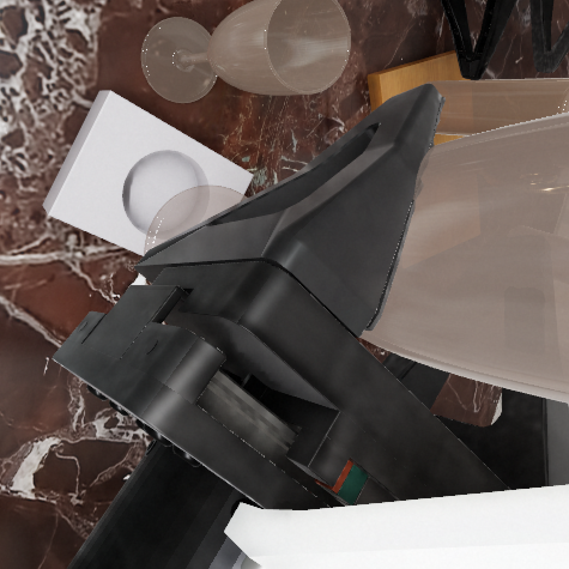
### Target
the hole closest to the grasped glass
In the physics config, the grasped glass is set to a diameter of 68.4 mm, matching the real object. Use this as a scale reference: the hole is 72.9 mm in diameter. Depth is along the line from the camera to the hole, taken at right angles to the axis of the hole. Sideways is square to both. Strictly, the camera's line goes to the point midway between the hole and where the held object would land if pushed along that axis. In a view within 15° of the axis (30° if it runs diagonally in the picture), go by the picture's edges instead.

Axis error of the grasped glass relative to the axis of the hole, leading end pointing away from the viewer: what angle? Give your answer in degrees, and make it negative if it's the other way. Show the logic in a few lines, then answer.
Leading end at (212,254)
50 mm back along its center line: (255,255)
If it were straight, that would be at (255,284)
The difference has a component of 13.4 px toward the viewer
At about 2.07 px/mm, that's 13.4 / 2.07 = 6.5 mm
Its rear end leans asin(6.5 / 50) = 7° that way, so its leading end points away from the viewer
Answer: 7
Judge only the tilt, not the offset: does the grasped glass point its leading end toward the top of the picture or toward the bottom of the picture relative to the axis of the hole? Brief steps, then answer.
Leading end at (212,254)
50 mm back along its center line: (255,255)
If it were straight, that would be at (255,284)
The difference has a component of 25.4 px toward the top of the picture
At about 2.41 px/mm, that's 25.4 / 2.41 = 10.5 mm
Its rear end leans asin(10.5 / 50) = 12° that way, so its leading end points toward the bottom of the picture
Answer: down
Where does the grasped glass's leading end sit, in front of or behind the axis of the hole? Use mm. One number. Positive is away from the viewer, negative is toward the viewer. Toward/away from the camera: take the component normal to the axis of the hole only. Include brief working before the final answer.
Leading end at (212,254), hole at (167,195)
Gap along the axis ≈ 188.6 mm
Pushed straight in, it lands at (124,194)
Its miss has a component of 36.9 px toward the viewer
Scale that way ≈ 1.23 px/mm
Offset = 36.9 / 1.23 = 30.0 mm
Answer: -30.0
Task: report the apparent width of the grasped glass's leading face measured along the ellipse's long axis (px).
138 px
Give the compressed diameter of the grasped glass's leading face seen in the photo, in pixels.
129 px
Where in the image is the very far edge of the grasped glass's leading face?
(267,284)
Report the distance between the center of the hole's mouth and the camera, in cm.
46.1 cm
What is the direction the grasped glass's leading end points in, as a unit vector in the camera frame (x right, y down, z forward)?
[-0.45, -0.02, 0.89]
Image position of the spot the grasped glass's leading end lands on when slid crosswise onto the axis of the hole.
(273,253)
